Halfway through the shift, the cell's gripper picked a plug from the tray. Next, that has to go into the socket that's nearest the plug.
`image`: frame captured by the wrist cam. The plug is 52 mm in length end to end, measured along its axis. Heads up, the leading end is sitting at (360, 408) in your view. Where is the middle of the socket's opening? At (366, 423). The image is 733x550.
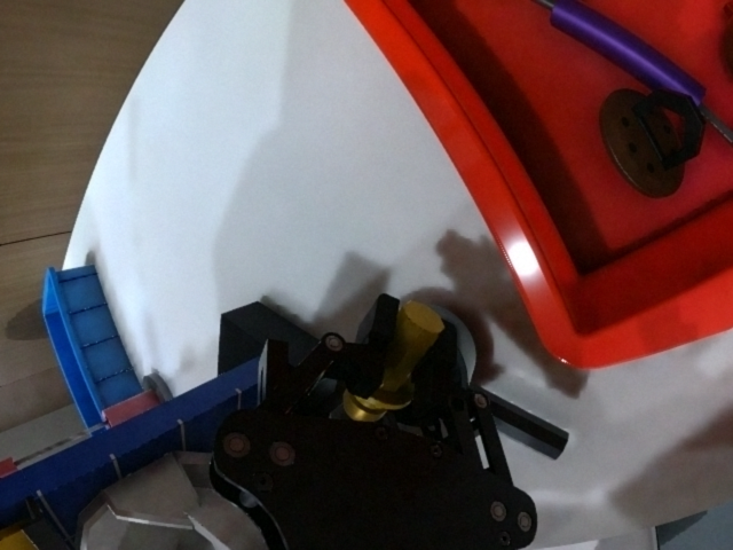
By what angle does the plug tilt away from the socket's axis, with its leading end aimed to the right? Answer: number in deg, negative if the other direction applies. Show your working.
Leading end at (360, 408)
50 mm back along its center line: (421, 320)
If it were straight, that would be at (395, 303)
The difference has a component of 29.6 px to the right
At about 2.96 px/mm, that's 29.6 / 2.96 = 10.0 mm
Its back end leans asin(10.0 / 50) = 12° that way, so its leading end points to the left
So: -12

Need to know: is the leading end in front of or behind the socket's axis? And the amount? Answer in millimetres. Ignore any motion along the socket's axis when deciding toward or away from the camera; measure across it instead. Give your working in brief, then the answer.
Leading end at (360, 408), socket at (366, 423)
Gap along the axis ≈ 7.7 mm
Pushed straight in, it lands at (355, 421)
Its miss has a component of 1.7 px toward the viewer
Scale that way ≈ 1.61 px/mm
Offset = 1.7 / 1.61 = 1.1 mm
So: In front, 1.1 mm

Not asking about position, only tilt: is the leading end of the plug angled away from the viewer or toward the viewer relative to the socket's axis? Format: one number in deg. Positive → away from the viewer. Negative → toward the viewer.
+5

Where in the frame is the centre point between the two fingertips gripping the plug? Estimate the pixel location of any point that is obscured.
(407, 328)

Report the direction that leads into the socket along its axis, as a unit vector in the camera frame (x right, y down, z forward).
[-0.25, 0.89, 0.37]

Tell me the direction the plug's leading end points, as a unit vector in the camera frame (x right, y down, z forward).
[-0.42, 0.78, 0.46]
